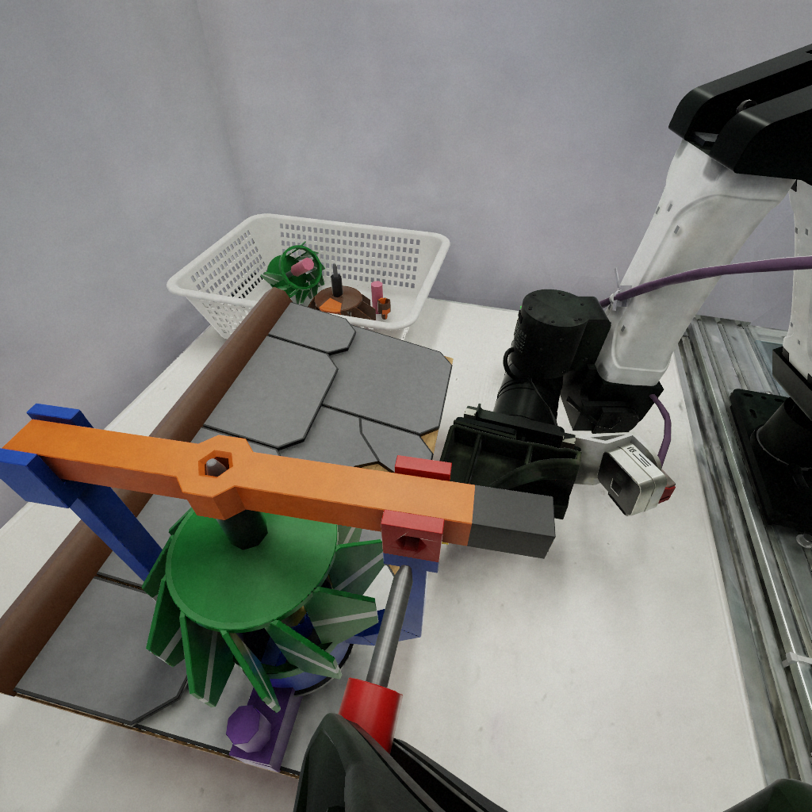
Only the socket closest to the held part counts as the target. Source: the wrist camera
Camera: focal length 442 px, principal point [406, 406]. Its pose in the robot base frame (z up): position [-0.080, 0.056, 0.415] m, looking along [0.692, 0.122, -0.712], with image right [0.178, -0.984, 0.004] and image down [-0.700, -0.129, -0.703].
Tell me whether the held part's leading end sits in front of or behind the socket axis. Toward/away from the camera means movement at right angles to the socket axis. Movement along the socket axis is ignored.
behind
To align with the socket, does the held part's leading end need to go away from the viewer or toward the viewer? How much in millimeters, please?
7.8 mm toward
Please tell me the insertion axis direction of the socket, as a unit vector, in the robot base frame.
[1.00, 0.00, 0.01]
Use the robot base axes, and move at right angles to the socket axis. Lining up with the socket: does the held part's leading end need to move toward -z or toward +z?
+z
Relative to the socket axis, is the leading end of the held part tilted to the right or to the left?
right
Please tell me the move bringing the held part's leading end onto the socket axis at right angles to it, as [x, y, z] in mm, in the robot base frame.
[0.0, -0.6, 7.7]
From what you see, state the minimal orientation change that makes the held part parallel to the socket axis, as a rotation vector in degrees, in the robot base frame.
[0, 8, 5]
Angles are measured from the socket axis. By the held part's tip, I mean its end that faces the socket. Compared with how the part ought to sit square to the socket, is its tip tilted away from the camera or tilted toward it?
Toward it
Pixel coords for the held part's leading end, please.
[406, 566]
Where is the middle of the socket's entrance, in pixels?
[410, 543]
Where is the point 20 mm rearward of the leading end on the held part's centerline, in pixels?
[388, 636]
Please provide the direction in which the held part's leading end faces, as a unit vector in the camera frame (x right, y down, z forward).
[0.25, -0.78, 0.56]
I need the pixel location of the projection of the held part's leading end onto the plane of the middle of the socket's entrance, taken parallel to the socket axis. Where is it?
[408, 555]
